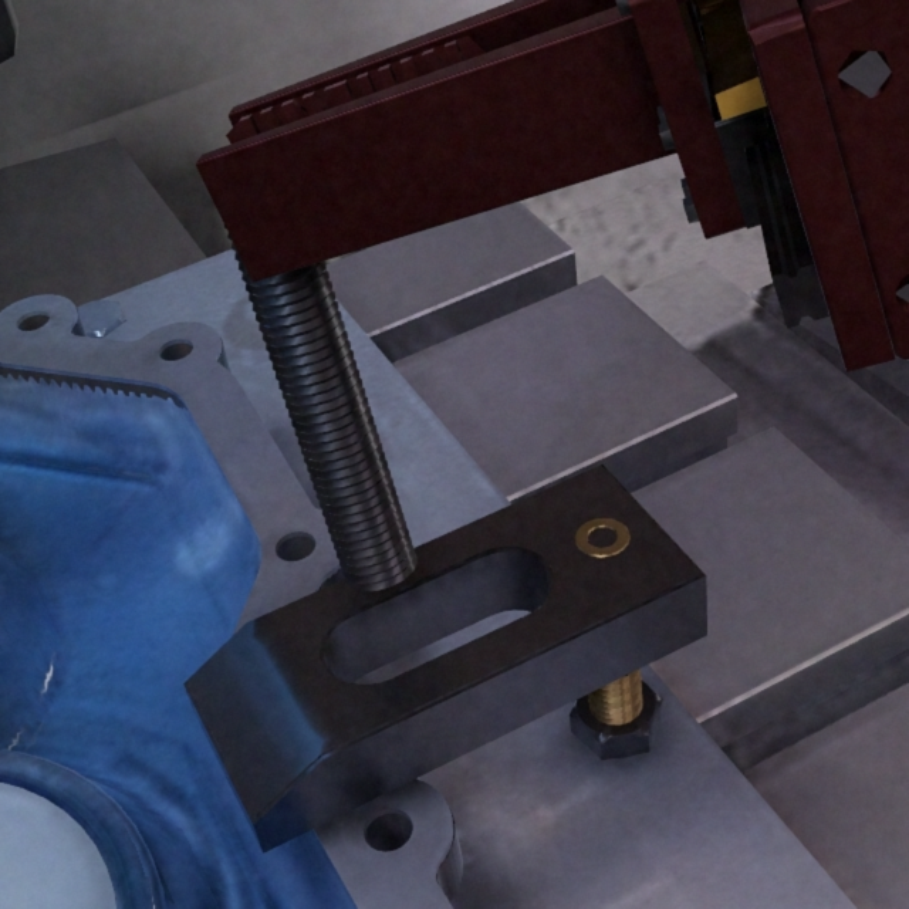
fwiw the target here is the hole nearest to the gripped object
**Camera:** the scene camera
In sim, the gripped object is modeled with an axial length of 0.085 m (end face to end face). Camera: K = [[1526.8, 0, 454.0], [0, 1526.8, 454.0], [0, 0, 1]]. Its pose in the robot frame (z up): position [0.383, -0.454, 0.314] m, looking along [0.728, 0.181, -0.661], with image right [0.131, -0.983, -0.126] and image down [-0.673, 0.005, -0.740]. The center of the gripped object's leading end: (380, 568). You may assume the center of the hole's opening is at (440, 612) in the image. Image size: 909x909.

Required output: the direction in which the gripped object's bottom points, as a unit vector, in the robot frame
[-0.18, -0.14, -0.97]

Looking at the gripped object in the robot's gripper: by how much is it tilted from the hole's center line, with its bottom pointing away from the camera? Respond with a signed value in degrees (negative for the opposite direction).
-12.5

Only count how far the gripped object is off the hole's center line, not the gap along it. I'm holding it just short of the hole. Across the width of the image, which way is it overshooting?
To the left.

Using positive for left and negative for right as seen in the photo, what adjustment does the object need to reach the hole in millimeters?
-10 mm

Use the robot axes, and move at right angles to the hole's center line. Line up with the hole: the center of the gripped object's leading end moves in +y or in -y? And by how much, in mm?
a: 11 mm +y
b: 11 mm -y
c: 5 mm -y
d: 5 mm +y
b

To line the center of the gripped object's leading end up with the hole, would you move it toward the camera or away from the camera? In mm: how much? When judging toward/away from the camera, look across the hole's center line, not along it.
toward, 5 mm

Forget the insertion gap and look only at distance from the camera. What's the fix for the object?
Move it toward the camera.

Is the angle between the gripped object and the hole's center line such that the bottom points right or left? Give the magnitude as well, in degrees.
right, 4.7°

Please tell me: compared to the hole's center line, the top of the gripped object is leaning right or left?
left

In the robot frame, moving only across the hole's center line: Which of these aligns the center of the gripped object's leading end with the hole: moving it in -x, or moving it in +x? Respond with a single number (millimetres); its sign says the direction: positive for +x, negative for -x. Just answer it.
-1
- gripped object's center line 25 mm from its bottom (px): (346, 461)
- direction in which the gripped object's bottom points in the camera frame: [0.24, 0.84, 0.49]
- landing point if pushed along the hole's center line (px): (389, 606)
